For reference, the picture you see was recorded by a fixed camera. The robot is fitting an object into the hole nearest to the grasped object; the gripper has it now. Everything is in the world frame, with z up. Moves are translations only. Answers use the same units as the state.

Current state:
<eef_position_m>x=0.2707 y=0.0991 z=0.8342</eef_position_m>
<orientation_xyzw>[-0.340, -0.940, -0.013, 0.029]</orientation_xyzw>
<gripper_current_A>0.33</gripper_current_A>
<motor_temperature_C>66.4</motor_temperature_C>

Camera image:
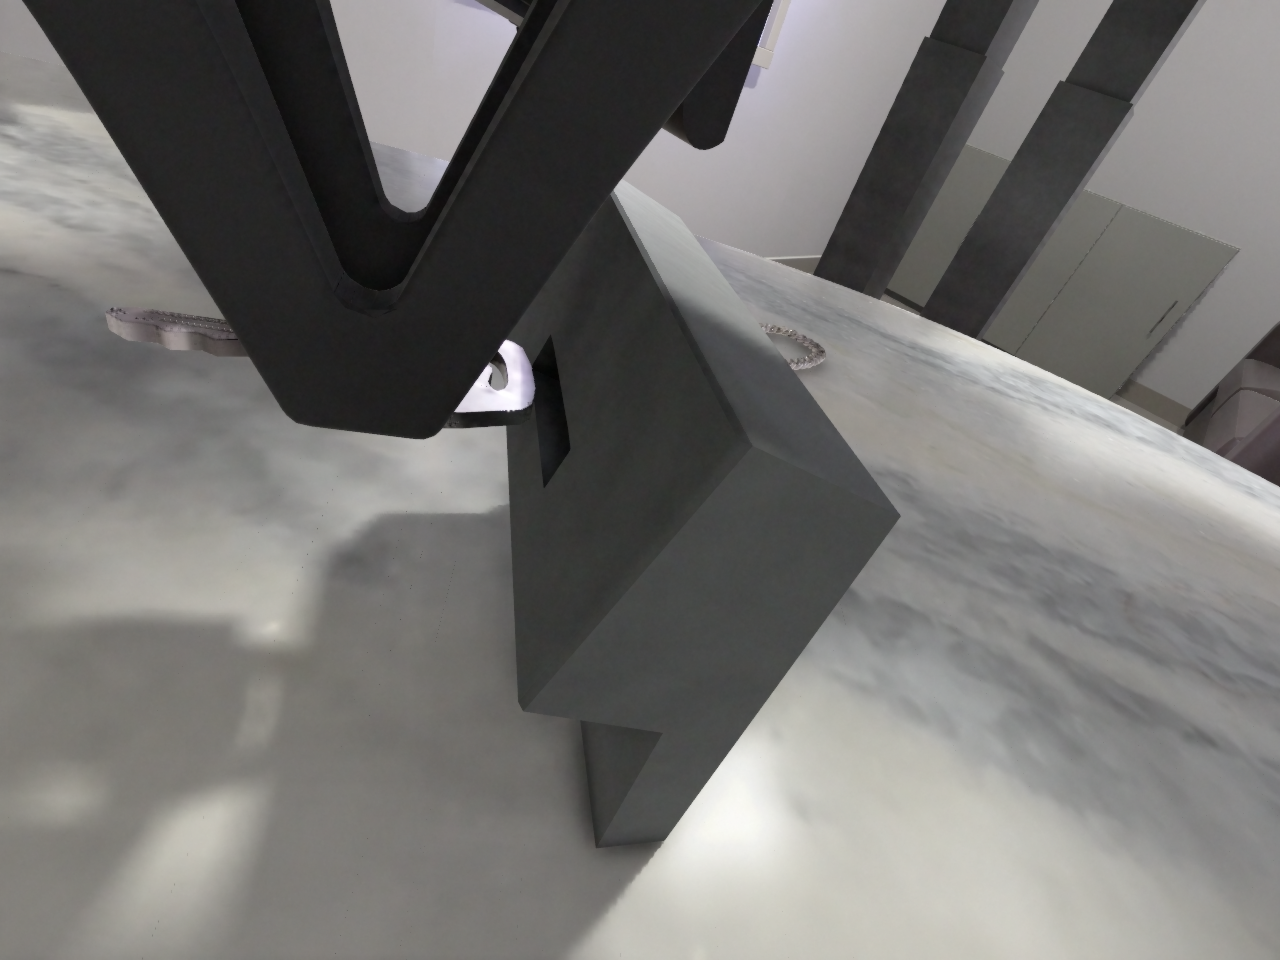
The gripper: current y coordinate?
0.0991
